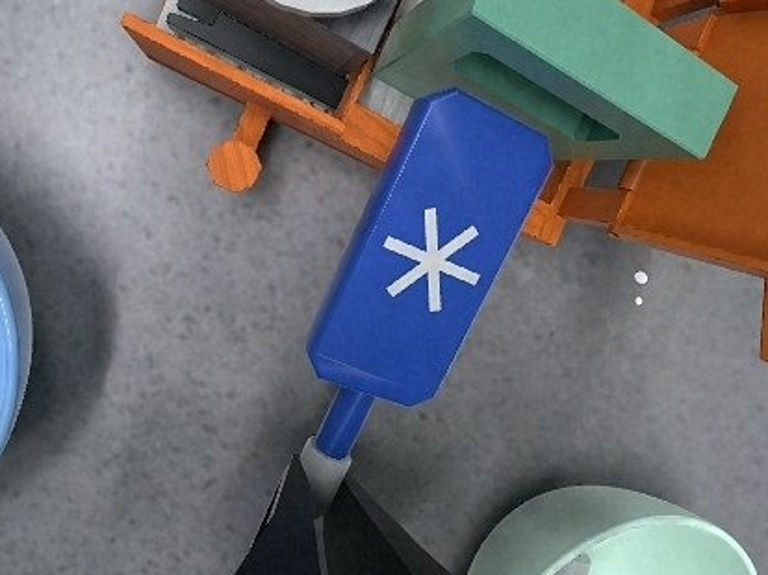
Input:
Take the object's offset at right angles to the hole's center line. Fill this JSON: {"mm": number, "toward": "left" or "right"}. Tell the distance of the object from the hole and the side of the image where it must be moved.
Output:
{"mm": 7.9, "toward": "right"}
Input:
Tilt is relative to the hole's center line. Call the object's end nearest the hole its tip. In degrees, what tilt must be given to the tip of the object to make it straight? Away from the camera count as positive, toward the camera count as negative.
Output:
+6°
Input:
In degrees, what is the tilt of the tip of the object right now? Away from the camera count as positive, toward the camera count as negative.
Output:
-6°
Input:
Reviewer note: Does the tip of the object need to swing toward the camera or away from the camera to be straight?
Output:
The tip needs to swing 6° away from the camera.
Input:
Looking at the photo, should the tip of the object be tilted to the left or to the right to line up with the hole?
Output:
To the left.
